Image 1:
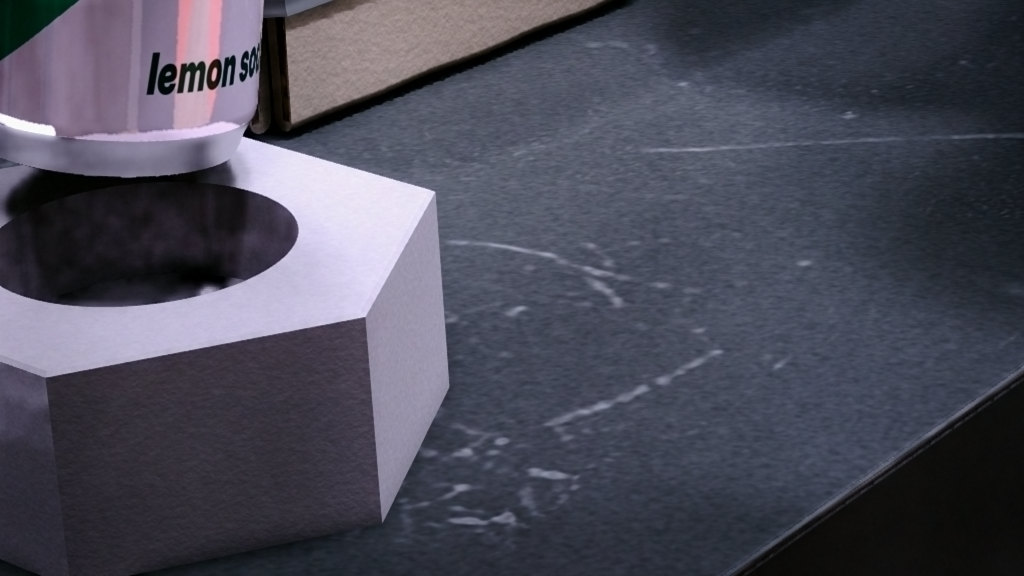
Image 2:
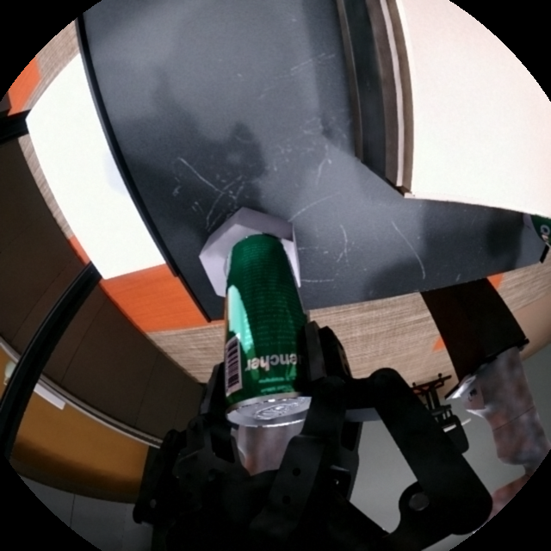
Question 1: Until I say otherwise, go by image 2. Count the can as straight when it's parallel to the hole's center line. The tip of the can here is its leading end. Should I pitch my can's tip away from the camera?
No.
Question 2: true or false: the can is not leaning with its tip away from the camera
false
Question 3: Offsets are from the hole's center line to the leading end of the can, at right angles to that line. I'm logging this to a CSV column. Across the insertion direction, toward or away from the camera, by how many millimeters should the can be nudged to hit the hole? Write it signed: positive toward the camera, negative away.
-26
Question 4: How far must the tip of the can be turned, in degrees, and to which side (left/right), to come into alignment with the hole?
9.9 degrees, right
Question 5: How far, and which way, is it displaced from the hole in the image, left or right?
4 mm right
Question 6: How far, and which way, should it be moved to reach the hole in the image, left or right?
4 mm left
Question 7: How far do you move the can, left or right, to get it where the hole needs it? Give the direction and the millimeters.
4 mm left
